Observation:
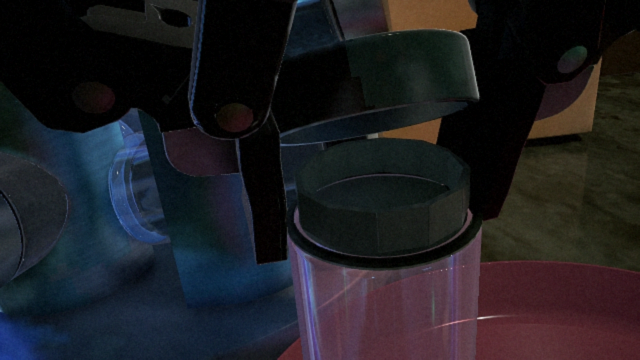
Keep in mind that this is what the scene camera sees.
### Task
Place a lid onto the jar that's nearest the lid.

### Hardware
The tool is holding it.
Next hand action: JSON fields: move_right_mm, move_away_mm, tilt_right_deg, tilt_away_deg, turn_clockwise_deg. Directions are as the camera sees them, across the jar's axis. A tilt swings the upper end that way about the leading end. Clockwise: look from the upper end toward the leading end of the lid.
{"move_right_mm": 1.5, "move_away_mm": 1.2, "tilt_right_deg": 8, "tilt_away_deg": -26, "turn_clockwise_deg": 0}
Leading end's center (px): (370, 125)
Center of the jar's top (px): (380, 169)
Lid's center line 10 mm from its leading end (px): (361, 77)
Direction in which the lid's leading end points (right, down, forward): [0.18, 0.98, -0.02]
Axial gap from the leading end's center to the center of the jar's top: 10.7 mm
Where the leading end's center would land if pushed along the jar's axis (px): (373, 172)
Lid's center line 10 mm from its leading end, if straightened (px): (368, 77)
